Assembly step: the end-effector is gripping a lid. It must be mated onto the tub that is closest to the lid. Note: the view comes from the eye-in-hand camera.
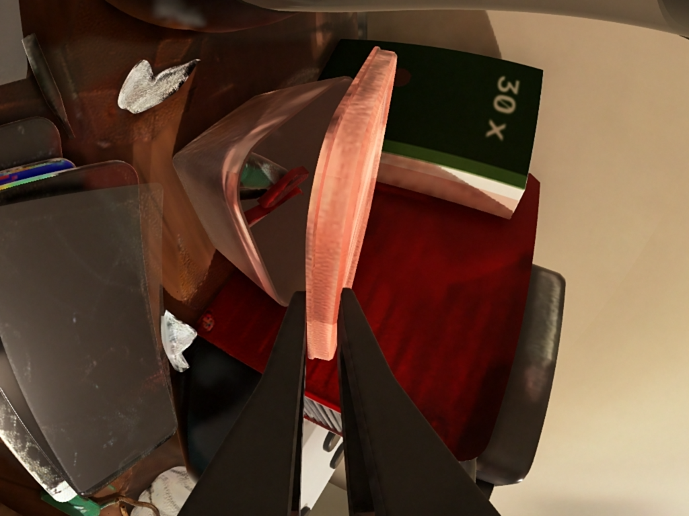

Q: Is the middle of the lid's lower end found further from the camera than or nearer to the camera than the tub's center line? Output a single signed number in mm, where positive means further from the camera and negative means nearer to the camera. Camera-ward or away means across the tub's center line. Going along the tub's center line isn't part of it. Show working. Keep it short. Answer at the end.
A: Leading end at (345, 197), tub at (320, 191)
Gap along the axis ≈ 26.2 mm
Pushed straight on, it lands at (291, 183)
Its miss has a component of 29.8 px nearer to the camera
Scale that way ≈ 1.07 px/mm
Offset = 29.8 / 1.07 = 27.9 mm
Final answer: -27.9

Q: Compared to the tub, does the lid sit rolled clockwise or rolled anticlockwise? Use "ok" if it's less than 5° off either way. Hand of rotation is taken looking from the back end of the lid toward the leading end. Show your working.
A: Across its leading end, its midline runs from (336, 276) to (359, 70)
Matched to the tub, that would run from (337, 271) to (358, 72)
So it's rolled about 3° clockwise
Final answer: ok

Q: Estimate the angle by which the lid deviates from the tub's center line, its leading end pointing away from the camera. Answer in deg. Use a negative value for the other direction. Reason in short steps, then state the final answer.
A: Leading end at (345, 197)
10 mm back along its center line: (369, 202)
If it were straight, that would be at (368, 204)
The difference has a component of 2.5 px further from the camera
At about 0.84 px/mm, that's 2.5 / 0.84 = 3.0 mm
Its back end leans asin(3.0 / 10) = 17° that way, so its leading end points nearer to the camera
Final answer: -17

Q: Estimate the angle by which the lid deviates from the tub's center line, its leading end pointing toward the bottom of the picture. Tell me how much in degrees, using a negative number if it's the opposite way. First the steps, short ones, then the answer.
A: Leading end at (345, 197)
10 mm back along its center line: (369, 202)
If it were straight, that would be at (368, 204)
The difference has a component of 1.6 px toward the top of the picture
At about 2.55 px/mm, that's 1.6 / 2.55 = 0.6 mm
Its back end leans asin(0.6 / 10) = 3° that way, so its leading end points toward the bottom of the picture
Final answer: 3
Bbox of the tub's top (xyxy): [222, 65, 366, 320]
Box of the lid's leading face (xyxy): [305, 36, 380, 374]
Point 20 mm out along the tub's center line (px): (355, 201)
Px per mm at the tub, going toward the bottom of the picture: 2.0
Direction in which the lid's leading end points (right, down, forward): [-0.97, -0.21, 0.07]
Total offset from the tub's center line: 27.9 mm
